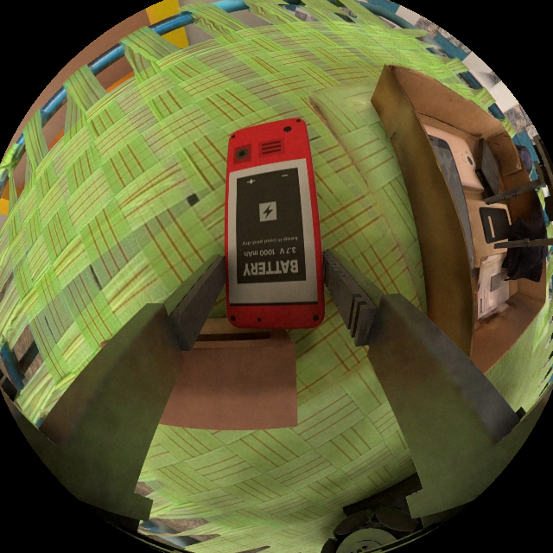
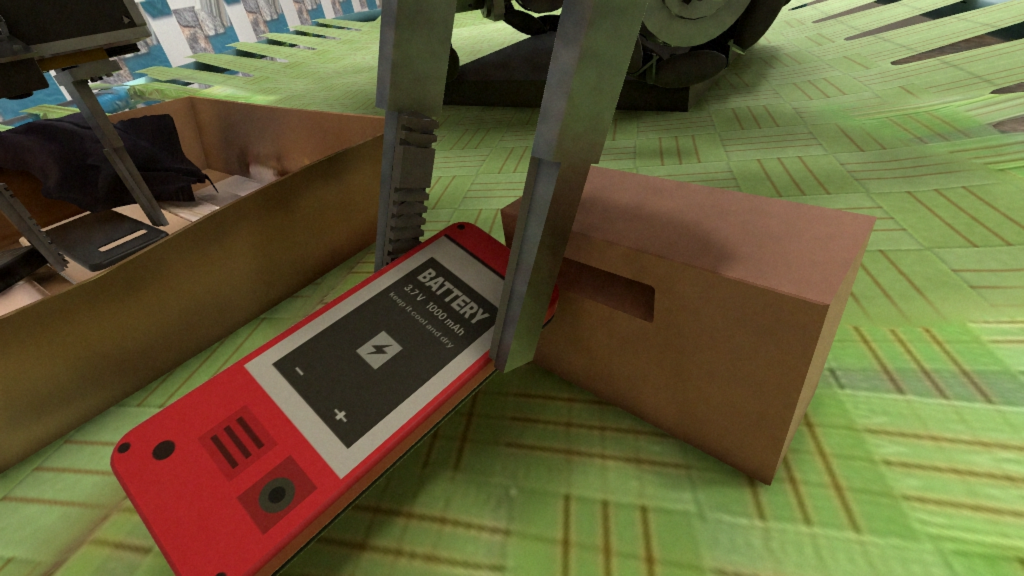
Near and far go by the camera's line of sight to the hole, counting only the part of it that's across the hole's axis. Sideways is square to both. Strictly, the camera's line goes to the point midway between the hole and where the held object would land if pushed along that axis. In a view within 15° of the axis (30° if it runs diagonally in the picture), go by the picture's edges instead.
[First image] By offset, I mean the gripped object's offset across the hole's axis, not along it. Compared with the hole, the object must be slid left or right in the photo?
Left
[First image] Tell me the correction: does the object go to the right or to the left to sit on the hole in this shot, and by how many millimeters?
To the left, 26.2 millimeters
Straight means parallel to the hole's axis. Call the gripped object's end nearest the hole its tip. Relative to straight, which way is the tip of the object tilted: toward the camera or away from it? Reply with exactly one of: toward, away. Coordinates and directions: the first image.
toward
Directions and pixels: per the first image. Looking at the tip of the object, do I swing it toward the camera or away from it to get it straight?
Away
